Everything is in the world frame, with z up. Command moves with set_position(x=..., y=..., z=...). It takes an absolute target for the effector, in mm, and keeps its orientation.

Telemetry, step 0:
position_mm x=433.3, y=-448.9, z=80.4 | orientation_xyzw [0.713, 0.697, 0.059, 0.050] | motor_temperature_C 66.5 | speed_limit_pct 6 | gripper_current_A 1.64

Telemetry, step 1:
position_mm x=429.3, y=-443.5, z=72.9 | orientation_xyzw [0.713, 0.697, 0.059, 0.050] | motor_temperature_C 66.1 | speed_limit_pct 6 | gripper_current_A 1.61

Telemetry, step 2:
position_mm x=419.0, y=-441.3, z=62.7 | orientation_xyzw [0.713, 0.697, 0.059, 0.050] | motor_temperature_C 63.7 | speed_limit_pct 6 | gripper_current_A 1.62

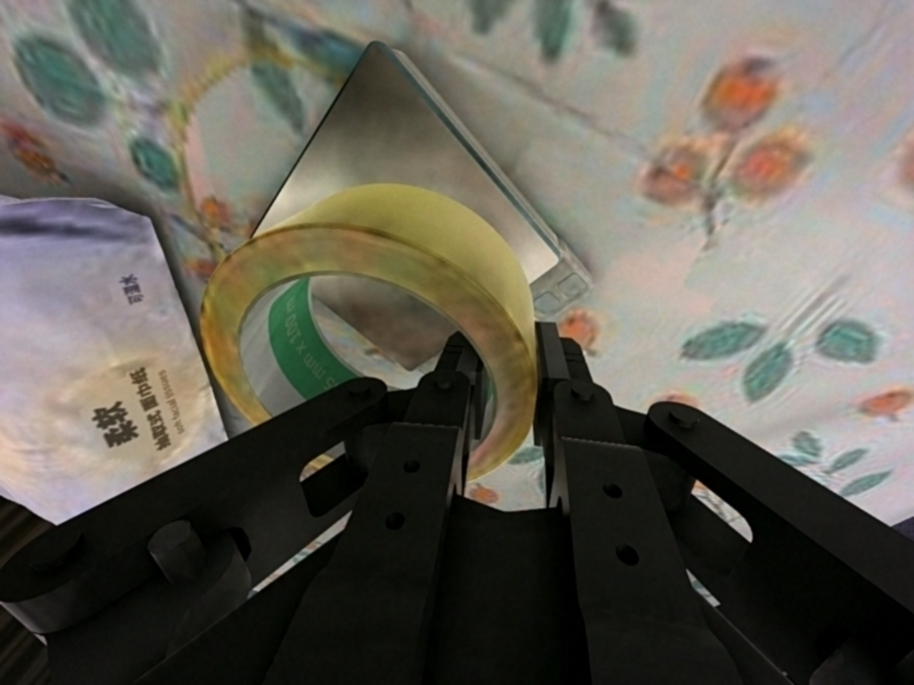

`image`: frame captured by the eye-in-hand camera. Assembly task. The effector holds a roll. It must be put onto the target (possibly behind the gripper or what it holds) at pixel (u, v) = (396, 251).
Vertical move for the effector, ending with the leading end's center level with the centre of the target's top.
set_position(x=419.0, y=-441.3, z=39.6)
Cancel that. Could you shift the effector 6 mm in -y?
set_position(x=419.0, y=-447.3, z=62.7)
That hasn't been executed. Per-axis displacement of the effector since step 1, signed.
x=-10.3, y=2.2, z=-10.2
